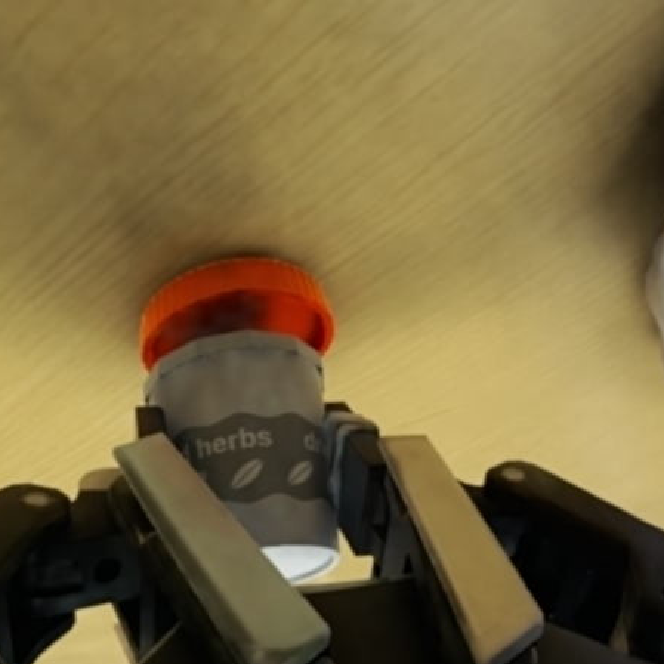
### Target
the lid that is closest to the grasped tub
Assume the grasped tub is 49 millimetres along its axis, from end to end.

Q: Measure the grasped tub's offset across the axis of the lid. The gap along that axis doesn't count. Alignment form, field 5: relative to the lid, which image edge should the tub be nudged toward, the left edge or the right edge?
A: Right edge

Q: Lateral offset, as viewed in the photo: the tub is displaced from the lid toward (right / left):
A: Left

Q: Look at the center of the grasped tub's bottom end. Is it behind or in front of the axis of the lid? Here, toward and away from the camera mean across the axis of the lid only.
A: In front

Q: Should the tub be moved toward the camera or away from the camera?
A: away from the camera

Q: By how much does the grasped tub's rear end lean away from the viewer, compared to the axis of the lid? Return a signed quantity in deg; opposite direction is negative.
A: 0

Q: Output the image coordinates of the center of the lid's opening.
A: (239, 348)

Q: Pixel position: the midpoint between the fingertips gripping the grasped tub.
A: (238, 440)

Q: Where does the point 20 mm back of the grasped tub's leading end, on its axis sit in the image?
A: (244, 453)

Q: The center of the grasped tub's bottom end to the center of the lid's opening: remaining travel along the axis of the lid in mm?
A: 11 mm

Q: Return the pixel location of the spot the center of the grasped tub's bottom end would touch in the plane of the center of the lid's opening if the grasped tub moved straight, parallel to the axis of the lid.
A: (227, 344)

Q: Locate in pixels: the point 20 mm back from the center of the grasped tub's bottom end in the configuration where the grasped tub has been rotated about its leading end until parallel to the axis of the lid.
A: (245, 453)
